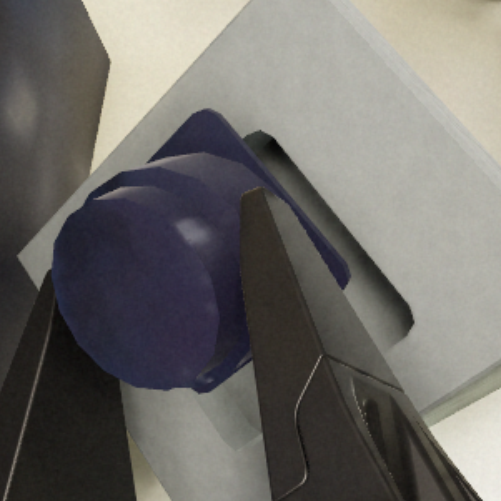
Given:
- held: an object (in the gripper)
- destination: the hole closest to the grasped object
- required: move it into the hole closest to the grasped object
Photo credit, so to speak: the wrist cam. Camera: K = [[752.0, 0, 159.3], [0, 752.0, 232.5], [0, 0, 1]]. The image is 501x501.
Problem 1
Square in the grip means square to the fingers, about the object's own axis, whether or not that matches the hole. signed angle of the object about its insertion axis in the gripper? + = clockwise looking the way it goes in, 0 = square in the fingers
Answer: -20°
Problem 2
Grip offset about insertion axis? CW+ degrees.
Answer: -20°
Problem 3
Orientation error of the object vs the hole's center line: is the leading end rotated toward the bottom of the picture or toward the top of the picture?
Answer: Up
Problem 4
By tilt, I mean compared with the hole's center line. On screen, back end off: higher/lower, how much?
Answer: Lower, 9°
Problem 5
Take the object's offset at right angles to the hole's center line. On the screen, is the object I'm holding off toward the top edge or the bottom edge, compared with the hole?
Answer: top
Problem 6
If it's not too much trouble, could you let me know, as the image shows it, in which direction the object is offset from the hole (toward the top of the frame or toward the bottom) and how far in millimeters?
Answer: Toward the top of the frame, 9.4 mm
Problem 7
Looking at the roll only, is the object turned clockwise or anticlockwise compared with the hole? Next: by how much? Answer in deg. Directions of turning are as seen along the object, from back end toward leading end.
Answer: 1 degree clockwise
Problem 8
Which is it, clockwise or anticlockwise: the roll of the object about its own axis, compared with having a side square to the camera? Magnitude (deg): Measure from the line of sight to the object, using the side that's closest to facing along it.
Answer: 12 degrees anticlockwise
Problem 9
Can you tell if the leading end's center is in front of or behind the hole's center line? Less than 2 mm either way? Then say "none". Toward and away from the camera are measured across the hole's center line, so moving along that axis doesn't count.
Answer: Behind
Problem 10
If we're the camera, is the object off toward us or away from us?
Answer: away from us
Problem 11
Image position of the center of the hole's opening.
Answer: (247, 294)
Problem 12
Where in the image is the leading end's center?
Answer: (206, 255)
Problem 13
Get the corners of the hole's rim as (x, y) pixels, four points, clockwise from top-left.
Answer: (109, 270), (260, 121), (424, 323), (235, 458)
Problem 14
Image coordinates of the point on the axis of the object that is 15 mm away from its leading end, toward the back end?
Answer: (170, 274)
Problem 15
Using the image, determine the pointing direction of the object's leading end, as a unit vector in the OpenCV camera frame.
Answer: [0.49, -0.20, 0.85]
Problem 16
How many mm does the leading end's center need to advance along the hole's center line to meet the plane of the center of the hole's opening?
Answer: 4.8 mm
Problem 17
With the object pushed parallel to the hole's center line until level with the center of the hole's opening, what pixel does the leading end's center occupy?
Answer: (217, 253)
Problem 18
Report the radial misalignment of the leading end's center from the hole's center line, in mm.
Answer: 10.4
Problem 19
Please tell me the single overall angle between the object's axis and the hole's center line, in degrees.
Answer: 9
